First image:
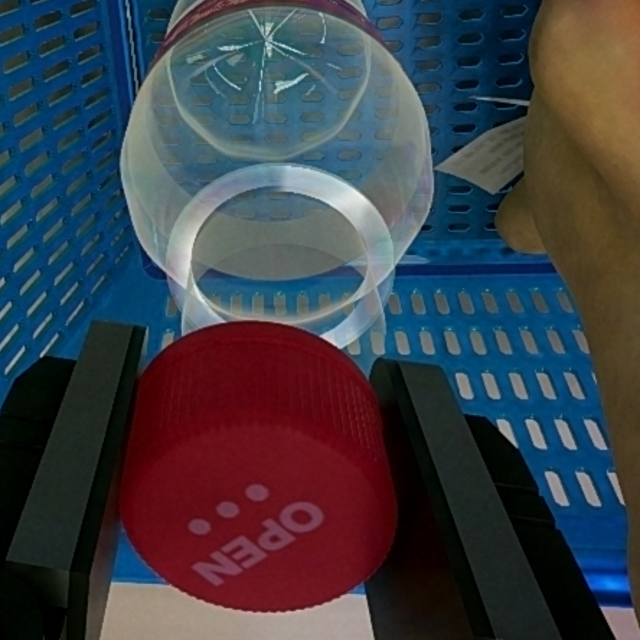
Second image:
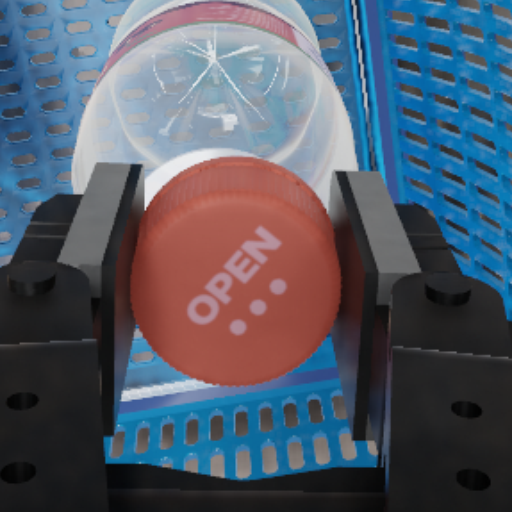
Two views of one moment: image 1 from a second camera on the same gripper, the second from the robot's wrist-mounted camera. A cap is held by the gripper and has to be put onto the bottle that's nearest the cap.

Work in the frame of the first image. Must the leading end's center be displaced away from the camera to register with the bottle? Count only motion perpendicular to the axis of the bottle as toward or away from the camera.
no

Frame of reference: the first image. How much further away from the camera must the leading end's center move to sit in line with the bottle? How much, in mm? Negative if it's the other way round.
-7

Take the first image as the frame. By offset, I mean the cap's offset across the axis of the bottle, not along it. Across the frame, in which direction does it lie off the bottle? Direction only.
left

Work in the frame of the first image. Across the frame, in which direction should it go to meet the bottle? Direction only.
right
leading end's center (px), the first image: x=253, y=420
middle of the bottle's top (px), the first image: x=278, y=271
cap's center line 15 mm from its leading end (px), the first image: x=254, y=526
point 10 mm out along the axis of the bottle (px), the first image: x=280, y=310
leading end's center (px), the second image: x=235, y=251
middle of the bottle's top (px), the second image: x=216, y=242
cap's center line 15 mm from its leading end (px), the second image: x=236, y=293
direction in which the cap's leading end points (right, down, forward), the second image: [-0.05, -0.21, 0.98]
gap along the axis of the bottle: 22 mm
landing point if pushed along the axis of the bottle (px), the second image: x=233, y=198
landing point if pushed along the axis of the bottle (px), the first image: x=253, y=313
